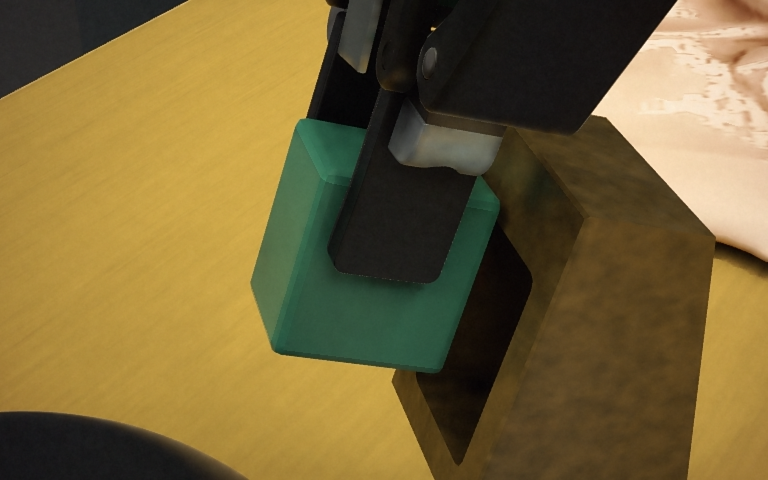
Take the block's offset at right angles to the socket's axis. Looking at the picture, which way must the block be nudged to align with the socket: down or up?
Down

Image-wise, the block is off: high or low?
High

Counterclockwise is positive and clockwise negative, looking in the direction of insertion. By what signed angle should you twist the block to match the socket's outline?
-2°

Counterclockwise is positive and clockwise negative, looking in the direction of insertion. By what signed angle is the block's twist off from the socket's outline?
+2°

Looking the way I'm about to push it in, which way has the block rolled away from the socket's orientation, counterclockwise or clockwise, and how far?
Counterclockwise, 2°.

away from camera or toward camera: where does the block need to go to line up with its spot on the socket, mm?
toward camera, 9.1 mm

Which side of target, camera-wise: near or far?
Far.

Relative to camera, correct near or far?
Near

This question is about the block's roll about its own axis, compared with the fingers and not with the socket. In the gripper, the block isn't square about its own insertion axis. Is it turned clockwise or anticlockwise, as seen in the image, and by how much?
anticlockwise, 2°

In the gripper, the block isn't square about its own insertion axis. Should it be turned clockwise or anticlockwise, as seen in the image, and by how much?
clockwise, 2°
